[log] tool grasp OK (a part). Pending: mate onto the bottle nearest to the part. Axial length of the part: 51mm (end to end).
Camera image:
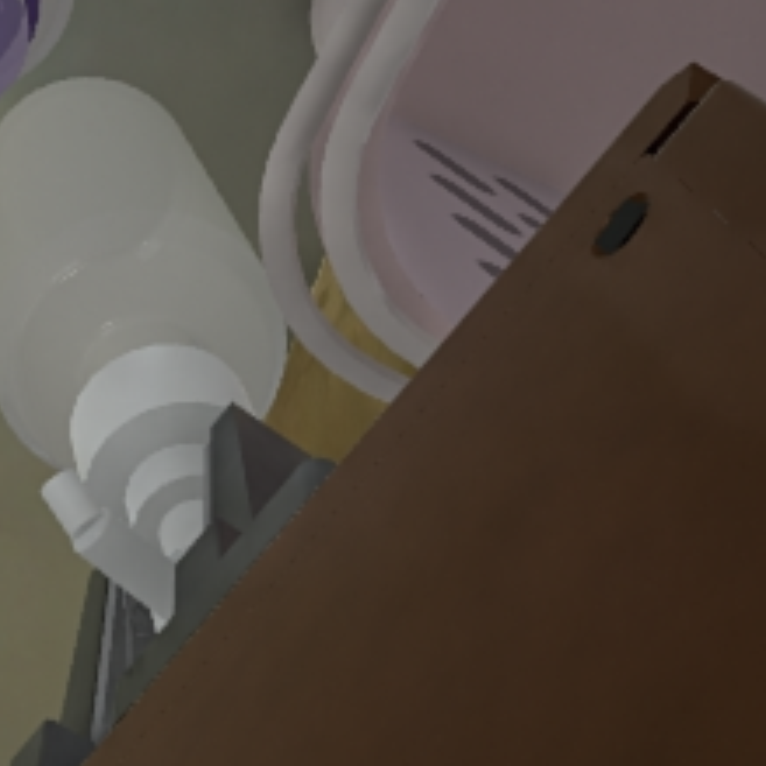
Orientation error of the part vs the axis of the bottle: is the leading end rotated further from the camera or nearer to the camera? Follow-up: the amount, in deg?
nearer, 7°

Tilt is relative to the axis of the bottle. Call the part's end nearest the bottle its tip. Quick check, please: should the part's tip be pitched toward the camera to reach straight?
No

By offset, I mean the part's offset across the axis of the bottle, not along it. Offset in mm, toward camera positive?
-2 mm

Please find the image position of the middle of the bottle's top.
[149, 383]

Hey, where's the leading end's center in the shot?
[160, 421]

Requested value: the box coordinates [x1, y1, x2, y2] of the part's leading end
[70, 341, 248, 497]

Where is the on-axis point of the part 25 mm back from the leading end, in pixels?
[189, 523]

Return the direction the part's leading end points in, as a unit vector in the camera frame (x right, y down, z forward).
[-0.20, -0.43, 0.88]

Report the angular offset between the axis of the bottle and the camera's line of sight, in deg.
23°

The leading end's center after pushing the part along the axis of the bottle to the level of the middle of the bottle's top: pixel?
[152, 395]

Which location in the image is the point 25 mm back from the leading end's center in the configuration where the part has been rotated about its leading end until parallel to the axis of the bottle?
[184, 502]
